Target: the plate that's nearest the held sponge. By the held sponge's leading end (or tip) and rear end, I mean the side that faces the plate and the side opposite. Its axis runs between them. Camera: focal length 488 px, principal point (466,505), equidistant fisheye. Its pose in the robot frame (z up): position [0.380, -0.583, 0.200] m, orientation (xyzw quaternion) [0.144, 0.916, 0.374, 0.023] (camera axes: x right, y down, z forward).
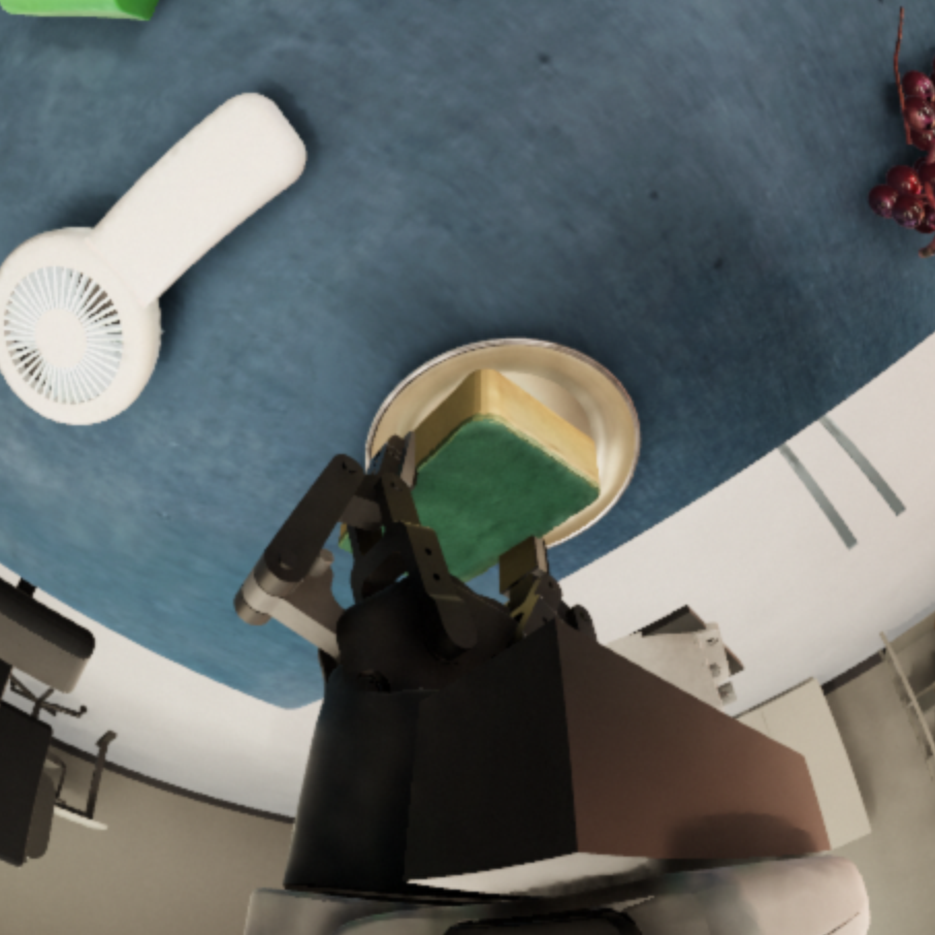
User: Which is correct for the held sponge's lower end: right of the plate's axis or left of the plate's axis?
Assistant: Left

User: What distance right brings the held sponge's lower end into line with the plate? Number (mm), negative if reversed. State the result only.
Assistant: +20.8

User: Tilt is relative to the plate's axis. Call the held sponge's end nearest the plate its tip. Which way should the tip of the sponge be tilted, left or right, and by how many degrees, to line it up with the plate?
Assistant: Left, 6 degrees

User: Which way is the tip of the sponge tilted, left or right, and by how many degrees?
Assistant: Right, 6 degrees

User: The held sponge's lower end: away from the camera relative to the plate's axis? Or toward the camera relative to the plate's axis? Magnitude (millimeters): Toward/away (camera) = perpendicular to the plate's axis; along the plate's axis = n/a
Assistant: 11.6 mm toward

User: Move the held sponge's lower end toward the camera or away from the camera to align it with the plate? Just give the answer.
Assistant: Away

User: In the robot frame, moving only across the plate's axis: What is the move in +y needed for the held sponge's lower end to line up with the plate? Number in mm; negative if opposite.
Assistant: +14.5

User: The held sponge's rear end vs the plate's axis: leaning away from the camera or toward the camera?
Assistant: Away

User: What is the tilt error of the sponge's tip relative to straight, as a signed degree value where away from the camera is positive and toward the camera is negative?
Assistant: -7°

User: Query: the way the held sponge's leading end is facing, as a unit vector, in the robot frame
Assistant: [-0.12, -0.11, -0.99]

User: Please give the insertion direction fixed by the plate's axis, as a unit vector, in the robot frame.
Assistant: [0.00, 0.00, -1.00]

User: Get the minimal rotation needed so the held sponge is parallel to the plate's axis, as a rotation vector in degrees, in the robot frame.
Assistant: [6, -7, 0]

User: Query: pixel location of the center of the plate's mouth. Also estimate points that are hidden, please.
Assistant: (506,468)

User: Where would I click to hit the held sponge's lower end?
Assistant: (463,473)

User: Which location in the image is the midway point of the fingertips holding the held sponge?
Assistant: (464,492)

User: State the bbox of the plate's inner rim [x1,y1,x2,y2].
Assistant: [371, 345, 635, 555]

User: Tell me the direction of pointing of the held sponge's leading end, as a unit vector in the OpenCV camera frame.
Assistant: [0.02, -0.79, 0.62]

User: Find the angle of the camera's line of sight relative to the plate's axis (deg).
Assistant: 40

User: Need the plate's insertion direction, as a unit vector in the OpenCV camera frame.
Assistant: [-0.07, -0.69, 0.72]

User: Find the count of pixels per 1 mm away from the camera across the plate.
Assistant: 1.5

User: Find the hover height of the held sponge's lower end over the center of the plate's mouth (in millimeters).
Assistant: 12.7

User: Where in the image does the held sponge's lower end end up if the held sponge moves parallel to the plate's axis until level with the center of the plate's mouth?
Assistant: (461,456)
